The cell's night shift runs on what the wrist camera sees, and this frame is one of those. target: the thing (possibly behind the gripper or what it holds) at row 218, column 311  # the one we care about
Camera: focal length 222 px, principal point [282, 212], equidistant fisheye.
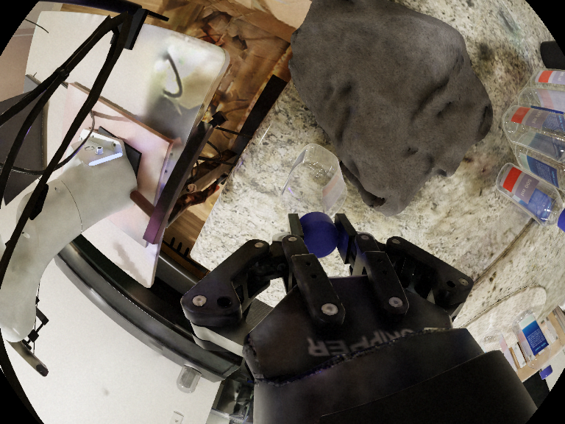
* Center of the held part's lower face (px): [314, 229]
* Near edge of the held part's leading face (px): [316, 211]
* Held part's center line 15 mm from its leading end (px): [318, 239]
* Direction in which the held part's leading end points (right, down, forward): [-0.05, -0.38, 0.92]
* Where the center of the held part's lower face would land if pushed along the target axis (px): [315, 221]
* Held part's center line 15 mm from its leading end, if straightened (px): [313, 240]
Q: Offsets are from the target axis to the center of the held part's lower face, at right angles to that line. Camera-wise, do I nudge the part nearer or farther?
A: nearer
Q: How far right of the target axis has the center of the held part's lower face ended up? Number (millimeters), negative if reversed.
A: 3.7
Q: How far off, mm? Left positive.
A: -3.7 mm
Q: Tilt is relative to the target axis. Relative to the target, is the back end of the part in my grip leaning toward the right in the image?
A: Yes
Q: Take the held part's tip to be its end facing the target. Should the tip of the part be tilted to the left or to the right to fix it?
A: The tip should be tilted to the right.
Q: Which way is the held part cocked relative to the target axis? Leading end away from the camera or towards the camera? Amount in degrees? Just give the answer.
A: 5.4° away
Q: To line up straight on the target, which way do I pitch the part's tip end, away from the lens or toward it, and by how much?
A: Toward the lens, 5.4°
